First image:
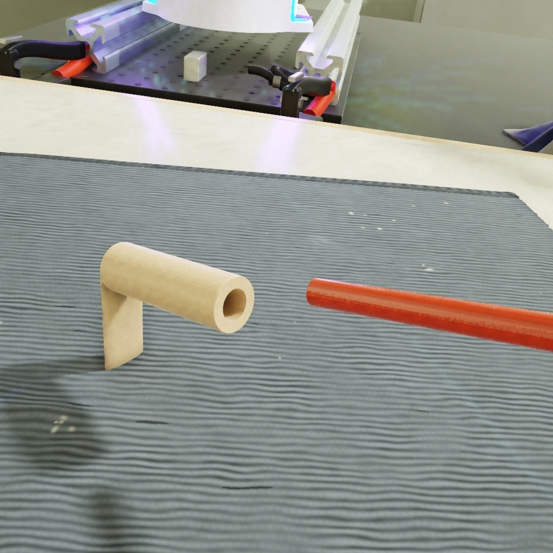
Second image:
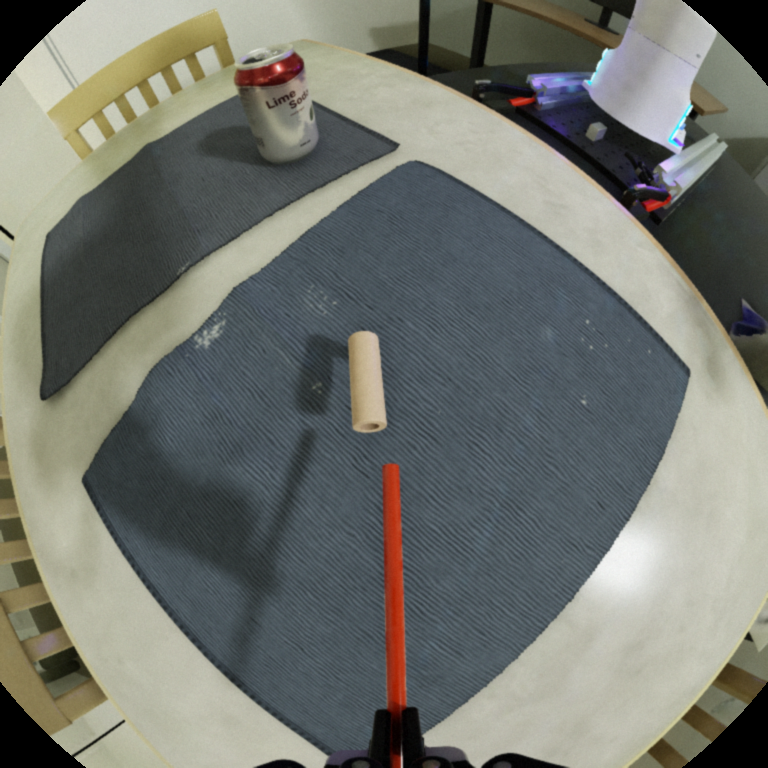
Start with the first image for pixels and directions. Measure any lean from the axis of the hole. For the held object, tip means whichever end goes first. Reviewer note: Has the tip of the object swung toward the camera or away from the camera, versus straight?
The tip has swung 7° away from the camera.
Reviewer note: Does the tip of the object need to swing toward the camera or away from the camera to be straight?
The tip needs to swing 7° toward the camera.
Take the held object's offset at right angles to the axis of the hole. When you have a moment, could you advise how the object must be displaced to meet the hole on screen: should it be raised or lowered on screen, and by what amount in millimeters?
Lowered, 10 mm
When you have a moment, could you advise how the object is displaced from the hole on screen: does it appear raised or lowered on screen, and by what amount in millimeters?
Raised, 10 mm
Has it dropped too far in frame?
No
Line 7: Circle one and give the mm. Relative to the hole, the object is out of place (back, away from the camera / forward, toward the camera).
Back, away from the camera, 3 mm
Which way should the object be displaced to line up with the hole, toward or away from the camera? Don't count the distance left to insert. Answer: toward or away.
toward
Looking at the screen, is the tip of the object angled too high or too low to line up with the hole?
Too low
